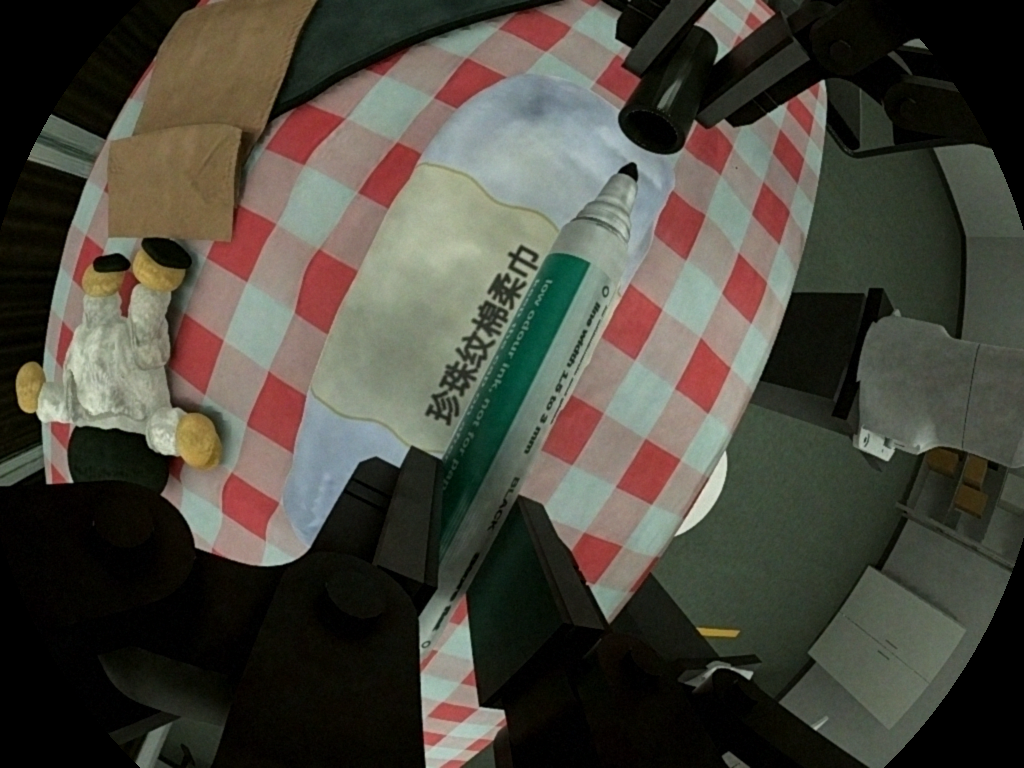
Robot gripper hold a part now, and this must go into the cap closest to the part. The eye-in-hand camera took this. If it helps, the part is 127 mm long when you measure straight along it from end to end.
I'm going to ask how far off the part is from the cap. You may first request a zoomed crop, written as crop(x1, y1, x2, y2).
crop(550, 70, 770, 290)
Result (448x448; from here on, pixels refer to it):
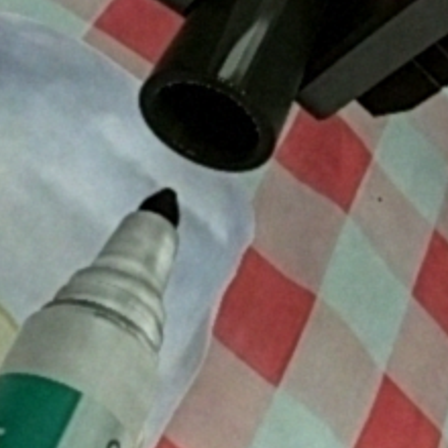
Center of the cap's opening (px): (204, 124)
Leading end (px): (169, 192)
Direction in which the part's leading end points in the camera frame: [0.45, -0.89, 0.09]
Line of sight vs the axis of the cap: 50°
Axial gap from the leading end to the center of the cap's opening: 4.4 mm
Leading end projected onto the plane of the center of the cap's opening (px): (182, 167)
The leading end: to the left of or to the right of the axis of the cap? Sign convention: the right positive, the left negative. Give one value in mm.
0.0
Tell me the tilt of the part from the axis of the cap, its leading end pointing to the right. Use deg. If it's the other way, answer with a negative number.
-1
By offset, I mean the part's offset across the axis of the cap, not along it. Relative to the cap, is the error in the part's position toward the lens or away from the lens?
Away from the lens
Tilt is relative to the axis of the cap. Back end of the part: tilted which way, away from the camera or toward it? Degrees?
Toward the camera, 10°
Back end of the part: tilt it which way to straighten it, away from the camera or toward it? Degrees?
Away from the camera, 10°
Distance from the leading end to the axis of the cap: 9.9 mm
